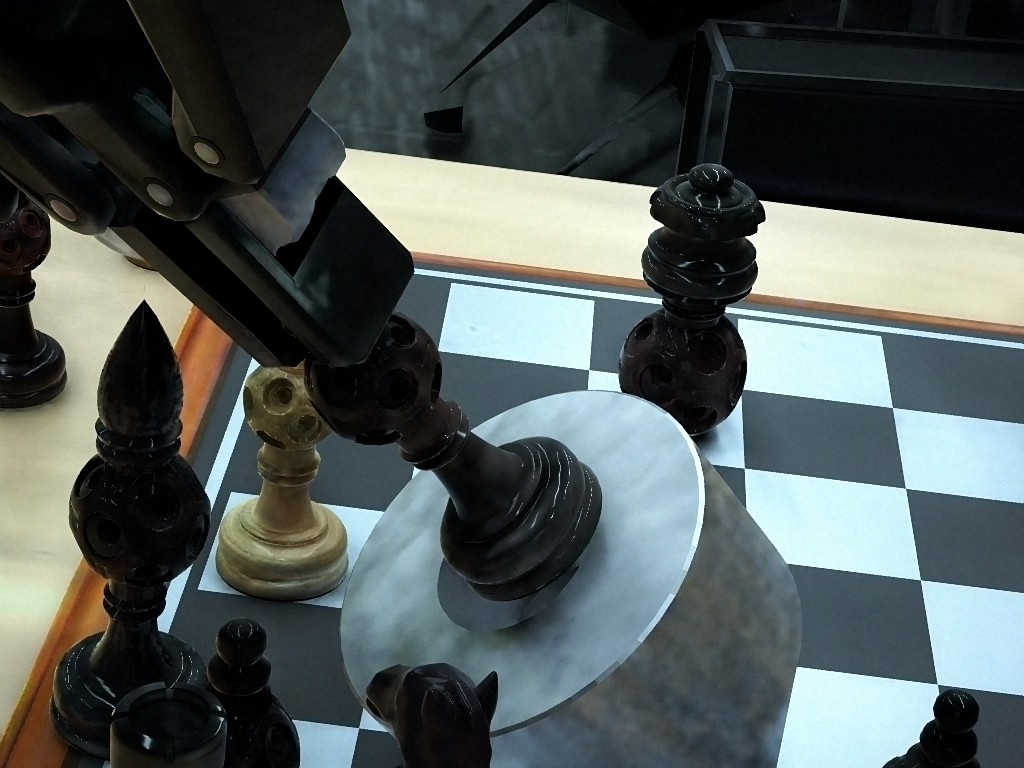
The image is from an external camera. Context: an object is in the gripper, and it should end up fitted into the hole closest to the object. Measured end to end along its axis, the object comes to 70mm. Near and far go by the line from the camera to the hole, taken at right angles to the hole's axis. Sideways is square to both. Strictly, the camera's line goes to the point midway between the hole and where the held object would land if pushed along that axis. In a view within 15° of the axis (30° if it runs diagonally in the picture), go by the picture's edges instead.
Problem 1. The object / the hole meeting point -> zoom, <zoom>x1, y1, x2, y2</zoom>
<zoom>260, 238, 790, 768</zoom>
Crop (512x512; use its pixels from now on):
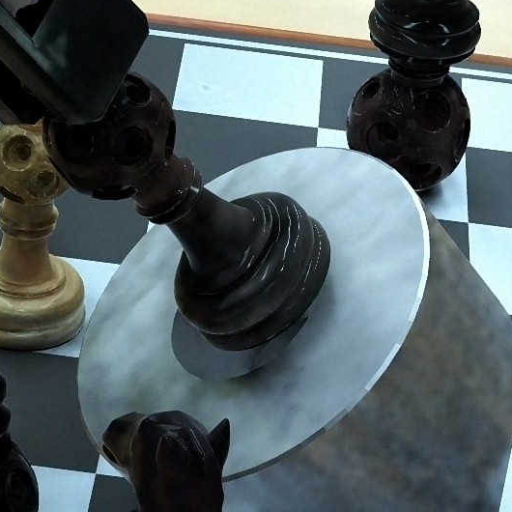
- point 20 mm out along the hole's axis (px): (186, 242)
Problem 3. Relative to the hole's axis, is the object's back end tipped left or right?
left
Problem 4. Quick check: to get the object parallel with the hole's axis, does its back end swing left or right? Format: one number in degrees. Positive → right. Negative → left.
3.2
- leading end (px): (266, 285)
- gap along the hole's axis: 5.3 mm
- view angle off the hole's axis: 49.3°
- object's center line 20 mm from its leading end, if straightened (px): (207, 218)
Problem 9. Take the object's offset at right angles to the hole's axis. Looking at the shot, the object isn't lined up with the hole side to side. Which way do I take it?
Left
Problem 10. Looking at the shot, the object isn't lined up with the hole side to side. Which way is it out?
Right
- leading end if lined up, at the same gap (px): (230, 290)
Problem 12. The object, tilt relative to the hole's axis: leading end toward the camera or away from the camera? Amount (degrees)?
5.1° toward
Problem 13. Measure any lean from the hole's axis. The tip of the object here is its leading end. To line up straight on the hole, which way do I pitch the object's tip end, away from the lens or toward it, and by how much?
Away from the lens, 5.1°
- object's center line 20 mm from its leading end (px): (198, 218)
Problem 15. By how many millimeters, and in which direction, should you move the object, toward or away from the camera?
5.7 mm away from the camera
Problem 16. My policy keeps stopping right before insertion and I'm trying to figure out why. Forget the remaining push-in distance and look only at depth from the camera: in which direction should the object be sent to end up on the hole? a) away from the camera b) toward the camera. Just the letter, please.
a
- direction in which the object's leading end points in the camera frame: [0.59, 0.61, 0.54]
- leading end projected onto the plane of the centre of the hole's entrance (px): (281, 302)
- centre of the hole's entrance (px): (245, 306)
